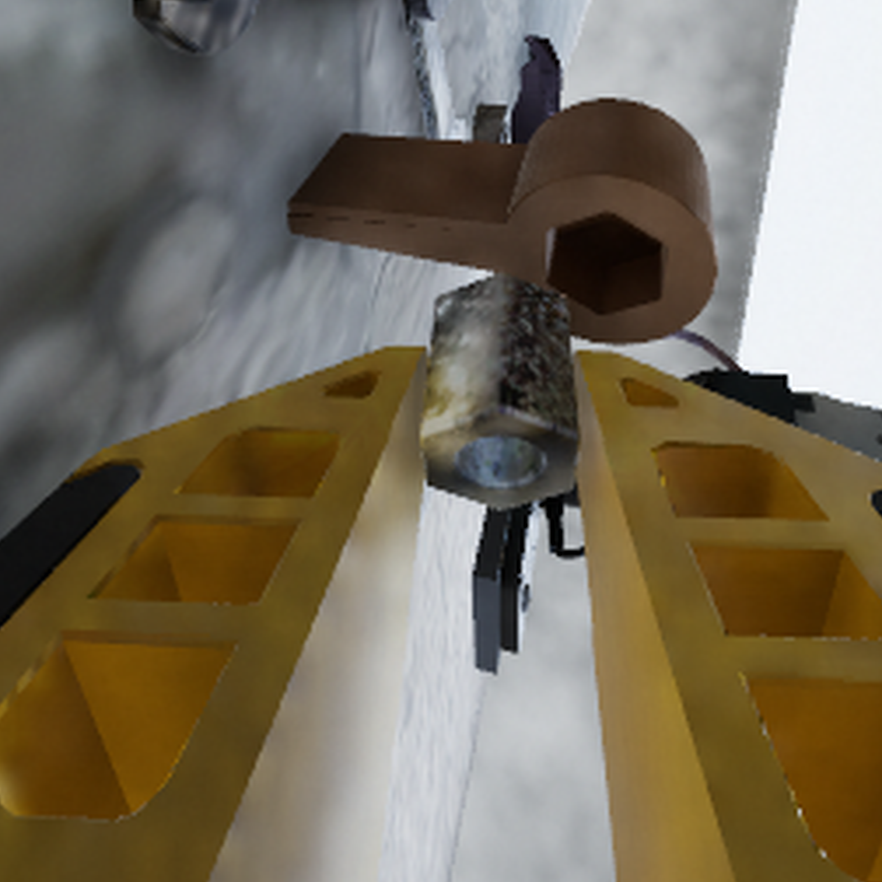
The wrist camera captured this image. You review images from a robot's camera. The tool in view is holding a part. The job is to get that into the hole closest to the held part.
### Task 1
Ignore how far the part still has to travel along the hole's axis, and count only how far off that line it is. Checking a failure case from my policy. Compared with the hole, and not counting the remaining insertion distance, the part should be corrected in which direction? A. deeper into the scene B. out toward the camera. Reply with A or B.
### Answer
A
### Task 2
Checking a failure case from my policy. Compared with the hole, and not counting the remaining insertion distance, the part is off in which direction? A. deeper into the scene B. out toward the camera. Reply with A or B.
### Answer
B
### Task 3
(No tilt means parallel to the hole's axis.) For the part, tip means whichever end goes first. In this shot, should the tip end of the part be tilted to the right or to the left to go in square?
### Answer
It should be tilted to the right.
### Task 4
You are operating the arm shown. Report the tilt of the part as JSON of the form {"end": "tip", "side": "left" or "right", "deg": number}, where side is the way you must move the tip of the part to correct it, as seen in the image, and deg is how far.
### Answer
{"end": "tip", "side": "right", "deg": 11.2}
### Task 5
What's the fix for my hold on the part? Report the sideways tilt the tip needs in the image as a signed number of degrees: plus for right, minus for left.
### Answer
11.2°
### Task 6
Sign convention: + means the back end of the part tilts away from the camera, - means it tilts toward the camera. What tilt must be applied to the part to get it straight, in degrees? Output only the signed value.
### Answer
-4.9
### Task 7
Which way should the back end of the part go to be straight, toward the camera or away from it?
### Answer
Toward the camera, by 4.9°.
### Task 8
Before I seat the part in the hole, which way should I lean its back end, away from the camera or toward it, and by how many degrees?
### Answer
Toward the camera, by 4.9 degrees.
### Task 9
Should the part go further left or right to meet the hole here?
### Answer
right
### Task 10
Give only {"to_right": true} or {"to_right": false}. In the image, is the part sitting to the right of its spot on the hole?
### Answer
{"to_right": false}
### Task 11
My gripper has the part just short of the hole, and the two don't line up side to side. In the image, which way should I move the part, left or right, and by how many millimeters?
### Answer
Right, 13 mm
